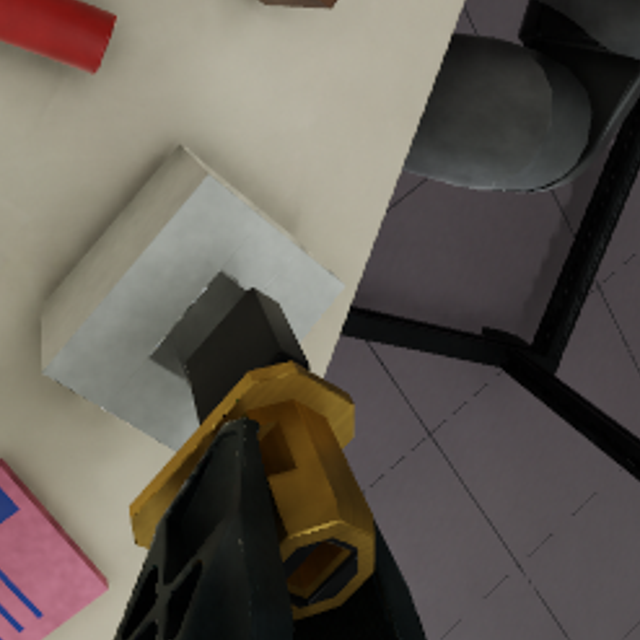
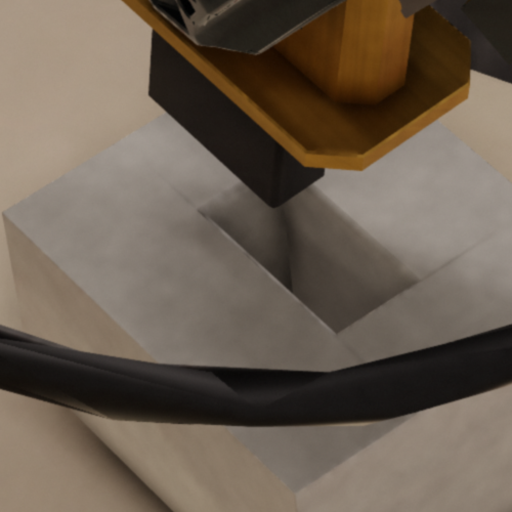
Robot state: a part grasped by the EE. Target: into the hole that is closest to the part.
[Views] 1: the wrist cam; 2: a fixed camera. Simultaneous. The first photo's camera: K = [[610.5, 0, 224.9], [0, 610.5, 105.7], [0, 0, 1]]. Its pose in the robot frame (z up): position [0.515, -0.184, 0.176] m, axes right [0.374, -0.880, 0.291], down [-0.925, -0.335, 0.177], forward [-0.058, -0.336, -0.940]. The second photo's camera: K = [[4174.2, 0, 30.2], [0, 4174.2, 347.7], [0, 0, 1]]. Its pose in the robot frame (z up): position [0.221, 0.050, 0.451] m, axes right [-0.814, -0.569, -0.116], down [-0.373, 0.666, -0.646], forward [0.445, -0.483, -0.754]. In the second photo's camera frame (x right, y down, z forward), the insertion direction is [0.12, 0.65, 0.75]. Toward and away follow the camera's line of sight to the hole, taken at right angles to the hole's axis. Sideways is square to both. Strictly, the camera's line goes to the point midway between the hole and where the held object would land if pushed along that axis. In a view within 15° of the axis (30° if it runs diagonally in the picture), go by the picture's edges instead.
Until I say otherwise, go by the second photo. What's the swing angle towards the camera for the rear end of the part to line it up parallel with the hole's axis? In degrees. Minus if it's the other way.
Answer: -6
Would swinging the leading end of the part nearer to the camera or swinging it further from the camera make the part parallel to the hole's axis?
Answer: Nearer
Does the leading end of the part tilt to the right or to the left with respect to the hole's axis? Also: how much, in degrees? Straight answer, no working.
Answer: 7° left
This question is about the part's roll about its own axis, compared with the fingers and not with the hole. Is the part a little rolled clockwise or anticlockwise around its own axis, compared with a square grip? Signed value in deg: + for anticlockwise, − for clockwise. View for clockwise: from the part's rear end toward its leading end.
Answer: +1
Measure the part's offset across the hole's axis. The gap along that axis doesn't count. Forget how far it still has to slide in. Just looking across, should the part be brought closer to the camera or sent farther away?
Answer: closer
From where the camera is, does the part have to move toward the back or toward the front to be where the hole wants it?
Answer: front
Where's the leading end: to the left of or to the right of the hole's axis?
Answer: Left
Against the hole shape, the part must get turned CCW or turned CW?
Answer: CW
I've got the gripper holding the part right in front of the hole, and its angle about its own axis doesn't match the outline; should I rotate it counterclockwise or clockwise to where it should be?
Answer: Rotate it 4° clockwise.
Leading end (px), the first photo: (231, 332)
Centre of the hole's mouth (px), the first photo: (204, 326)
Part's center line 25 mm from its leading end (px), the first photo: (259, 412)
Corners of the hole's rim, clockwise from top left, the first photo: (221, 270), (257, 296), (187, 382), (149, 357)
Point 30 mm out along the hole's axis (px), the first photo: (238, 394)
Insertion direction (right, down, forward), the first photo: [-0.29, -0.18, 0.94]
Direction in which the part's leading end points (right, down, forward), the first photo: [-0.22, -0.32, 0.92]
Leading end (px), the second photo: (235, 135)
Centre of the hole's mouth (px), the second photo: (307, 244)
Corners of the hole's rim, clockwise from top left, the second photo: (199, 208), (279, 158), (417, 280), (335, 333)
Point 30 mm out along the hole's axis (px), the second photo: (291, 91)
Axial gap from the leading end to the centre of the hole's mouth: 18.7 mm
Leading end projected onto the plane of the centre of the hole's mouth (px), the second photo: (246, 229)
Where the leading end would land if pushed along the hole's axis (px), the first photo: (210, 296)
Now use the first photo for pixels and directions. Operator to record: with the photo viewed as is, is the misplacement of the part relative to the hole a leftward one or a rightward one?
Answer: Rightward
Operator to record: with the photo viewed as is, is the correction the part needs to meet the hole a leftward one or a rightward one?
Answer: Leftward
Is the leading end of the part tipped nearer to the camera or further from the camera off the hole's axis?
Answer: Nearer
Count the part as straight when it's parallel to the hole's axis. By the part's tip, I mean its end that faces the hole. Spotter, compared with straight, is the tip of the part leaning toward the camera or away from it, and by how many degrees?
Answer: Toward the camera, 6°
